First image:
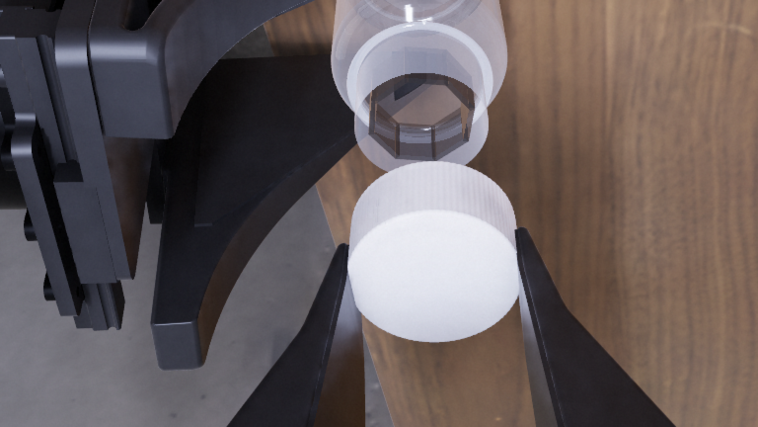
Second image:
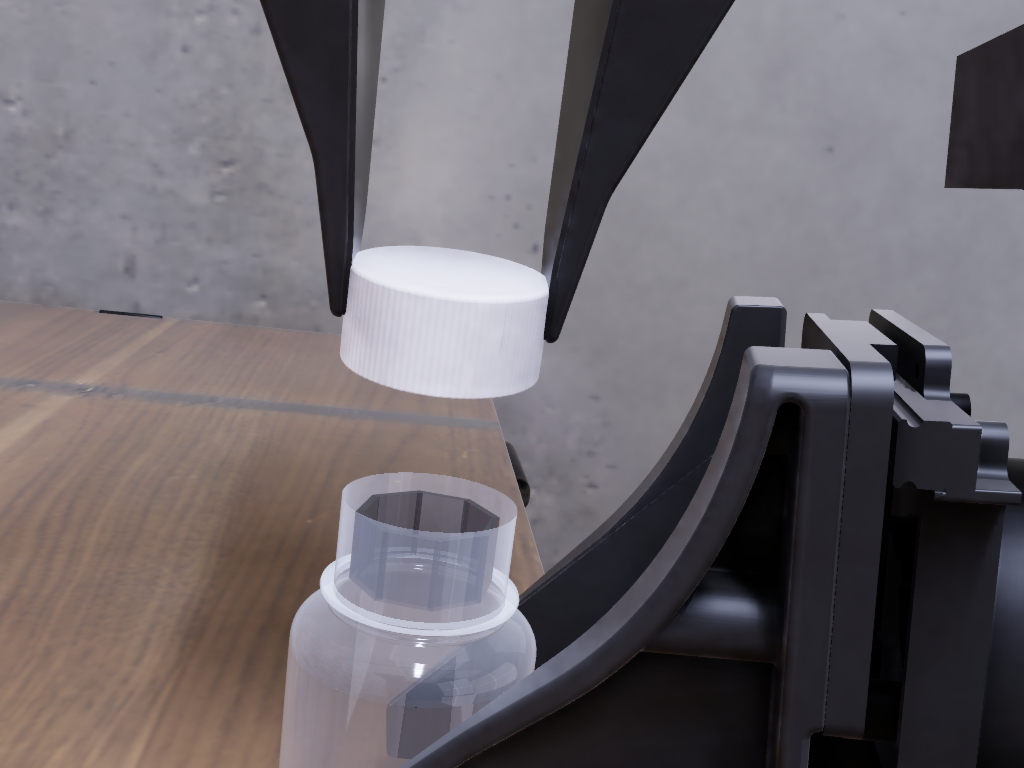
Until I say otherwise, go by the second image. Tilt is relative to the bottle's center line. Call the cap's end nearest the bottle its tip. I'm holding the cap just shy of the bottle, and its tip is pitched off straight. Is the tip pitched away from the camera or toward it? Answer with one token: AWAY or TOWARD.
AWAY
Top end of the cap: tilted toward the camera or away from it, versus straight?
Toward
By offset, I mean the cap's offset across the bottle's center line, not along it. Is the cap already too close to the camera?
No
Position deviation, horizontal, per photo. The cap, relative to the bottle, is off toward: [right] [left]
Left
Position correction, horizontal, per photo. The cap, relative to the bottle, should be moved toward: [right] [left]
Right
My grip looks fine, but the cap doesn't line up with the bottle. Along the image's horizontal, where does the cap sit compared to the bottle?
To the left of it.
